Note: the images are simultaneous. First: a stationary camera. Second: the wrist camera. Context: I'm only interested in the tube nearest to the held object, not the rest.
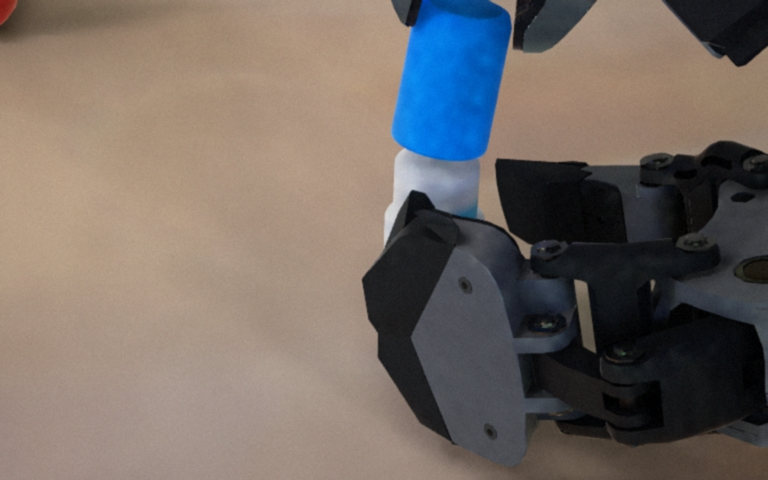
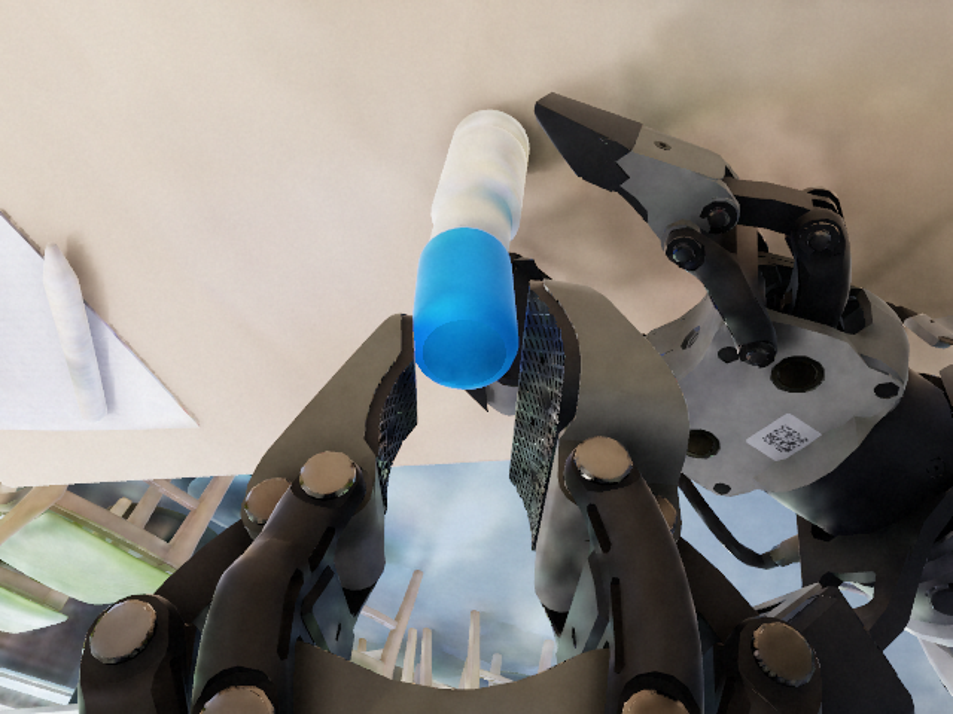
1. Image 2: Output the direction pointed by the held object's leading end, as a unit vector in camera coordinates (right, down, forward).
[-0.01, -0.63, 0.78]
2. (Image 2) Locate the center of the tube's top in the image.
[467, 254]
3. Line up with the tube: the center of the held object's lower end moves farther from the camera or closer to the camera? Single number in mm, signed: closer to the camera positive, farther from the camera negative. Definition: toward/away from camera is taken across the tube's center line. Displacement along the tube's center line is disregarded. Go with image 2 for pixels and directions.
0.2
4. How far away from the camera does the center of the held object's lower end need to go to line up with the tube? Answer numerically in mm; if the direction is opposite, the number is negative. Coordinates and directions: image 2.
-0.2
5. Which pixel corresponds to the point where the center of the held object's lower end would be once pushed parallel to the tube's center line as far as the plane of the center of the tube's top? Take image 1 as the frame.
[437, 160]
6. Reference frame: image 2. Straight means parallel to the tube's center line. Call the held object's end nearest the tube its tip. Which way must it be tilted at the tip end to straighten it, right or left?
right
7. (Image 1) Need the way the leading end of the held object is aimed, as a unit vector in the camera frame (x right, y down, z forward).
[-0.17, 0.88, 0.44]
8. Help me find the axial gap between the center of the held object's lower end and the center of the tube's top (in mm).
6.0 mm
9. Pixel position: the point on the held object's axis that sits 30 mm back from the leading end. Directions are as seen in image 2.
[464, 337]
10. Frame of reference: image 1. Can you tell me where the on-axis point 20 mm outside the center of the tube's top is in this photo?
[441, 91]
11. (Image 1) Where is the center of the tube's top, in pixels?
[437, 160]
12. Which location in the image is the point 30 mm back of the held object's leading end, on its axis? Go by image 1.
[461, 28]
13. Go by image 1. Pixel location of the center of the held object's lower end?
[438, 140]
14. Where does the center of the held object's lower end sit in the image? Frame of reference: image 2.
[464, 269]
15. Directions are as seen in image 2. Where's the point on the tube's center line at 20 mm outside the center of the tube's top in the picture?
[456, 303]
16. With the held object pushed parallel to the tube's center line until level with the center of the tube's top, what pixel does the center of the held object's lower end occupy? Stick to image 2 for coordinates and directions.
[467, 255]
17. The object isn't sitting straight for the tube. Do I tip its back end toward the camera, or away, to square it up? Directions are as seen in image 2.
Away
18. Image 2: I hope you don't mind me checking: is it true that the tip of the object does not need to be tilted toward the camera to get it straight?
No
